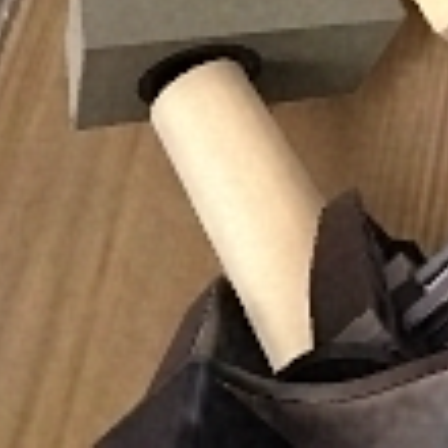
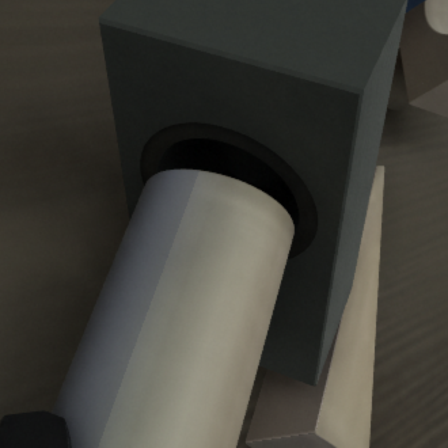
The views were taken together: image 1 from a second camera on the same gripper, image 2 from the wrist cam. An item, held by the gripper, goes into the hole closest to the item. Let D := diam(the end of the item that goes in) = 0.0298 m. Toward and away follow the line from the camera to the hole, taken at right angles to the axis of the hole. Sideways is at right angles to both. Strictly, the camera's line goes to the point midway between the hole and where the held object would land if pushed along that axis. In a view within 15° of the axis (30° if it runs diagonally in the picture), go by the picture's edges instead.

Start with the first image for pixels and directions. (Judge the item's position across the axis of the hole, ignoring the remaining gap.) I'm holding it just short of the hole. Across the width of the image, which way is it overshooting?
To the left.
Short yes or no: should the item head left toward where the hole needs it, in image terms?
No
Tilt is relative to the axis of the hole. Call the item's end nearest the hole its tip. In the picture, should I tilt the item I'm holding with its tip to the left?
No
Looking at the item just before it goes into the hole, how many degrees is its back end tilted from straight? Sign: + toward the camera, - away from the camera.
+2°
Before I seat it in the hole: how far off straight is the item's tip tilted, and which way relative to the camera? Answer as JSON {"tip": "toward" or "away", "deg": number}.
{"tip": "away", "deg": 2}
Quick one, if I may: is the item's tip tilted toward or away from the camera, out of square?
Away
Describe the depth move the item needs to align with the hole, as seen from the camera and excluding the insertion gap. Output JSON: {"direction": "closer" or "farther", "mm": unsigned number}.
{"direction": "farther", "mm": 1.5}
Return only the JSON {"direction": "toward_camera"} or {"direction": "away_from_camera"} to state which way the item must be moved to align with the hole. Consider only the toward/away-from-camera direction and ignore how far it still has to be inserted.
{"direction": "away_from_camera"}
